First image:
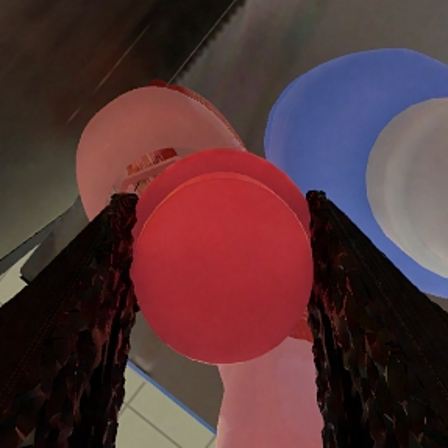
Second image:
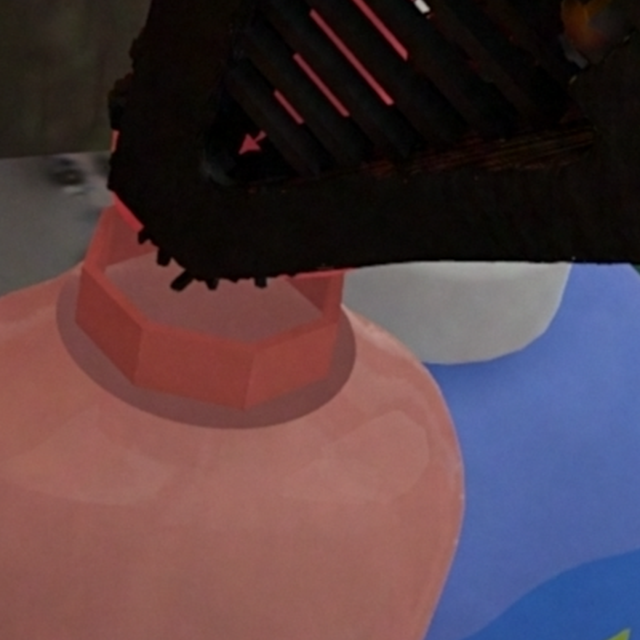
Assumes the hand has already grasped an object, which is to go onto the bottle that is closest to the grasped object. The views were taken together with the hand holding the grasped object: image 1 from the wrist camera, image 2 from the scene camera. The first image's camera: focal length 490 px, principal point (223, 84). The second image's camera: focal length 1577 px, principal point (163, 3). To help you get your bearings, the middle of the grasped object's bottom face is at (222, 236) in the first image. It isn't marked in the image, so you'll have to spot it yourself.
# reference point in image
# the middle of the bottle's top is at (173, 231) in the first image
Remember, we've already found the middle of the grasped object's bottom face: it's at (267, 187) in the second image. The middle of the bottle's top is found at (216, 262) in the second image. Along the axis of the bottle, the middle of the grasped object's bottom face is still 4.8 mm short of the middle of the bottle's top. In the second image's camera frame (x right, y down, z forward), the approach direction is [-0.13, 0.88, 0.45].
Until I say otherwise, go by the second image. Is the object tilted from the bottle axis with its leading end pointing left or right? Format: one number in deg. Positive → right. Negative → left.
5
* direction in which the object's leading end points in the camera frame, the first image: [-0.01, 0.12, 0.99]
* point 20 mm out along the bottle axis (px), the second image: (244, 109)
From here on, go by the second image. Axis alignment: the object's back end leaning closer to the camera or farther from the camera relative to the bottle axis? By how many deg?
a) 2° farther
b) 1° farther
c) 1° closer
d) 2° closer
a
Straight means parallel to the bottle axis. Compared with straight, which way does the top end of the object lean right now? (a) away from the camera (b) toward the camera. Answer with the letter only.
a
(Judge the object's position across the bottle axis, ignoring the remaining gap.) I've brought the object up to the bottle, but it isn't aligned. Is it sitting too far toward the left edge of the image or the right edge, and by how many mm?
The right edge, 4.0 mm
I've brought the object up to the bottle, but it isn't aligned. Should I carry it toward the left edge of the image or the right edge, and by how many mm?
The left edge, 4.0 mm
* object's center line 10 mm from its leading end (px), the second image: (274, 111)
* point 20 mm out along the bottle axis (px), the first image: (163, 262)
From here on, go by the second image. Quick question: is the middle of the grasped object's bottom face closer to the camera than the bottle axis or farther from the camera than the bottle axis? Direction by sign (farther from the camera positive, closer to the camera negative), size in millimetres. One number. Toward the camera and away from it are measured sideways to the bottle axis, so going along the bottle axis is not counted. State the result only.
9.7
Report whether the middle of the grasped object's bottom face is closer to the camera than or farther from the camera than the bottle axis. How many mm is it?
farther, 9.7 mm
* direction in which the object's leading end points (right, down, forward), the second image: [-0.05, 0.91, 0.41]
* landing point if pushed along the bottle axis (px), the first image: (222, 230)
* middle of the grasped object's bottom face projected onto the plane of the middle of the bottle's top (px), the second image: (260, 221)
